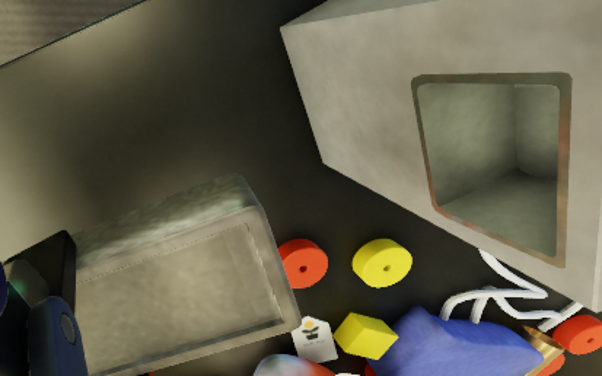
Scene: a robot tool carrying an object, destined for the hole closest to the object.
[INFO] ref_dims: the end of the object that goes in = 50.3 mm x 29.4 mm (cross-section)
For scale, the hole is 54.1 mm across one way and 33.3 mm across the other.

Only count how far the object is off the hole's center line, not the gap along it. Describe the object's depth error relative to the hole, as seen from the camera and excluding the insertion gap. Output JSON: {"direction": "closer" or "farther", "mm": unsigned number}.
{"direction": "closer", "mm": 2.2}
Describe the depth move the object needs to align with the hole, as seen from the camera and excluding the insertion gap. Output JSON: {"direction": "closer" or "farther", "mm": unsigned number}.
{"direction": "farther", "mm": 2.2}
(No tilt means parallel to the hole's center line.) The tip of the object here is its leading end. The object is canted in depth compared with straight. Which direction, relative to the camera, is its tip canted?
Toward the camera
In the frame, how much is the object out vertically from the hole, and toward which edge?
4.5 mm, toward the top edge
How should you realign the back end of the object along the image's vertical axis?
Tilt it down
